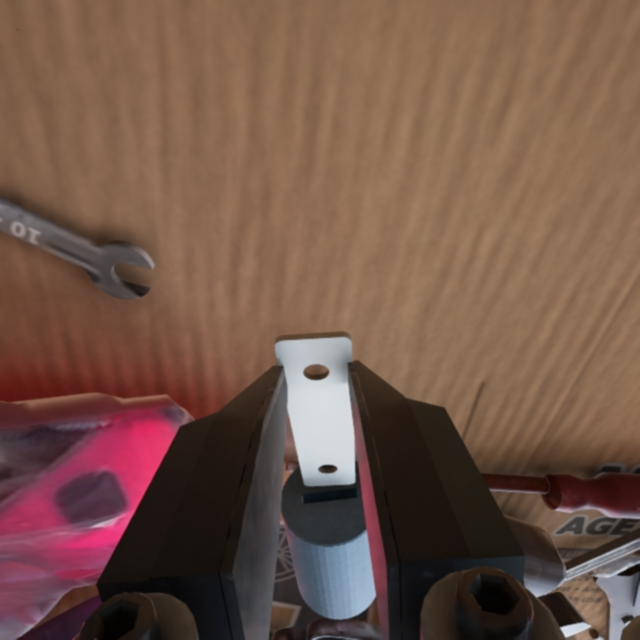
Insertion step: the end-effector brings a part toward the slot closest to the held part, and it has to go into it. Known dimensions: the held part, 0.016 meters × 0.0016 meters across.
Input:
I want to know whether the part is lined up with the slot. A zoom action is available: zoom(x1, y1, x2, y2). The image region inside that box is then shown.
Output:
zoom(190, 330, 450, 590)
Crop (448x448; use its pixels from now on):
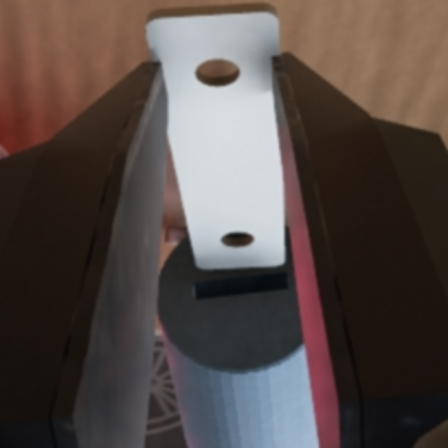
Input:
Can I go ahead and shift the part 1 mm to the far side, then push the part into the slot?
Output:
Not yet. Tilt the part's tail end 10.5° to the far side, pivoting on its leading end. Turn it 4.0° counterclockwise, as seen from its tail end. Then make that move, and push it straight in.
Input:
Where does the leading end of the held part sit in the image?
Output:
(240, 263)
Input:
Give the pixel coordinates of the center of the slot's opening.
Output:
(241, 285)
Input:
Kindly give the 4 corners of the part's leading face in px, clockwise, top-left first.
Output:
(197, 261), (283, 257), (284, 265), (197, 269)
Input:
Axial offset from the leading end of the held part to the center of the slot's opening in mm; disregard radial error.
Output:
8 mm
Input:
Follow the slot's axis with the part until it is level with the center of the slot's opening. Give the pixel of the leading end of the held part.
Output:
(243, 288)
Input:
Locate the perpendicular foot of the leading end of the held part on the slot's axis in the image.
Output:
(238, 260)
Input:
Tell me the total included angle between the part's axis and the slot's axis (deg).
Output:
10.5°
